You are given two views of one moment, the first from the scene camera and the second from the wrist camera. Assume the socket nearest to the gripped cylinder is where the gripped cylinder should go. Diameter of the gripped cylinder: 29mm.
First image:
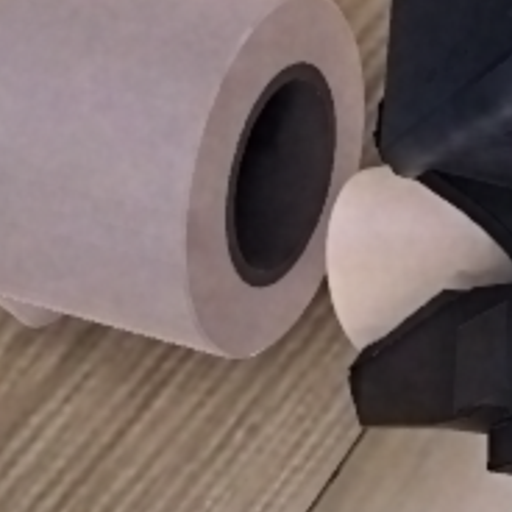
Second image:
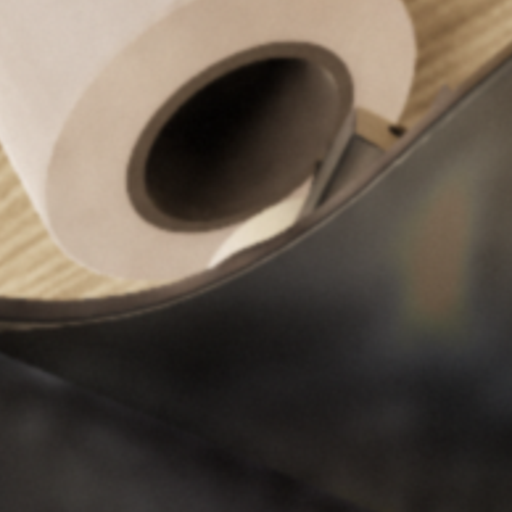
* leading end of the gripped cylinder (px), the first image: (379, 265)
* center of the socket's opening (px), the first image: (284, 174)
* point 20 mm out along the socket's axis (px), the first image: (403, 200)
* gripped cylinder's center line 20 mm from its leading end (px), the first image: (496, 252)
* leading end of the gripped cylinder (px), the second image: (294, 286)
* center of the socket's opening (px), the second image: (246, 145)
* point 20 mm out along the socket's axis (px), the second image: (320, 251)
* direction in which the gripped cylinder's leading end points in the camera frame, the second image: [-0.48, -0.54, 0.69]
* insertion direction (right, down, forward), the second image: [-0.53, -0.74, 0.40]
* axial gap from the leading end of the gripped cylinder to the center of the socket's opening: 18 mm
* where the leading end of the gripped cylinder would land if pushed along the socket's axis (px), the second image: (233, 195)
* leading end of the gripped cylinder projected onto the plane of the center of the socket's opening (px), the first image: (274, 240)
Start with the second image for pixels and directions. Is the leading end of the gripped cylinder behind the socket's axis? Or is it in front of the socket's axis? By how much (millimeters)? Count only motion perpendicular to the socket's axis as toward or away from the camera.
behind, 9 mm
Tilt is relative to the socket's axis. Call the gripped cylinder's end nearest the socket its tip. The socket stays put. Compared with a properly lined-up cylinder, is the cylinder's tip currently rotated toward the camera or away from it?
The tip is rotated 20.0° away from the camera.
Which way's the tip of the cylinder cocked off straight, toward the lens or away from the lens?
Away
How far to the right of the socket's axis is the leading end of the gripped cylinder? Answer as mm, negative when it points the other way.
-5
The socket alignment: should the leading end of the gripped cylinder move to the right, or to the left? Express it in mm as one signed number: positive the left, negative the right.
-5
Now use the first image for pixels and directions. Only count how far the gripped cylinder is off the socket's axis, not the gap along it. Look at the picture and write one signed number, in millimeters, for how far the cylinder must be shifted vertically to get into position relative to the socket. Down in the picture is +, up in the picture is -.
-10 mm
